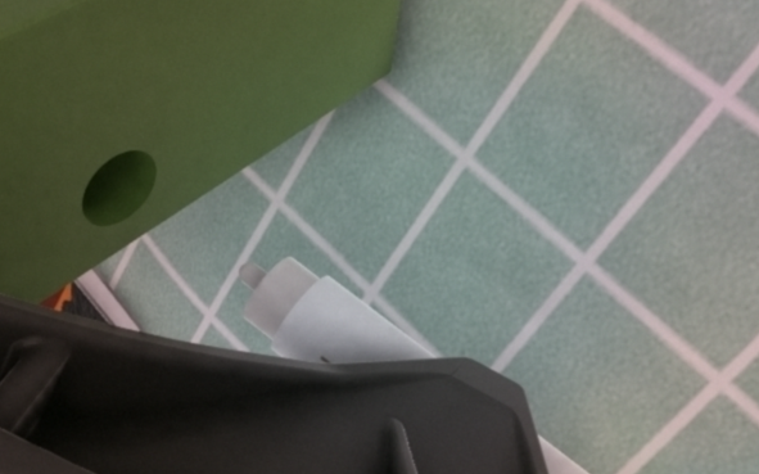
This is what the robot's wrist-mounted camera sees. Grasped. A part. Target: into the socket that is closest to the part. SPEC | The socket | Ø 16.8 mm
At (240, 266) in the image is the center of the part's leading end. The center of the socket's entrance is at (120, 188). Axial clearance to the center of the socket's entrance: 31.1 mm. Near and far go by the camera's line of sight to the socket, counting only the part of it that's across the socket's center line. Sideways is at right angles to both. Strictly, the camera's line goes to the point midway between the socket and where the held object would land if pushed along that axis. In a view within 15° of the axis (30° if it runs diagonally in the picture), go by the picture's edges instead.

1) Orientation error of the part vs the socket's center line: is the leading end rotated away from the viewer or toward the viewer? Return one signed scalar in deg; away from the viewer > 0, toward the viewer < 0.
-12
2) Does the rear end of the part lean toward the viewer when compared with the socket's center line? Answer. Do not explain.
no
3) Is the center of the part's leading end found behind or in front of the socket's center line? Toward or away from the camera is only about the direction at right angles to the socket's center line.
in front
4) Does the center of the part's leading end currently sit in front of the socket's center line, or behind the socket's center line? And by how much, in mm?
in front, 1.9 mm
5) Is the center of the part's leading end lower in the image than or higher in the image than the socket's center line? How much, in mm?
higher, 2.9 mm
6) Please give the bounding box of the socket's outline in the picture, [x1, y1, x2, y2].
[81, 150, 156, 226]
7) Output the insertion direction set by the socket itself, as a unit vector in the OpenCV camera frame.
[-0.75, -0.55, 0.37]
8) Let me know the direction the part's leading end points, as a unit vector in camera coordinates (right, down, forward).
[-0.79, -0.58, 0.17]
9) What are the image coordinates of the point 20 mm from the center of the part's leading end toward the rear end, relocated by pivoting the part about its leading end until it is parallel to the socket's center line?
(324, 335)
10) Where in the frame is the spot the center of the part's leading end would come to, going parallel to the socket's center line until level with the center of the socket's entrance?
(126, 173)
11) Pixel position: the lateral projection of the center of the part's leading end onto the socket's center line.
(233, 282)
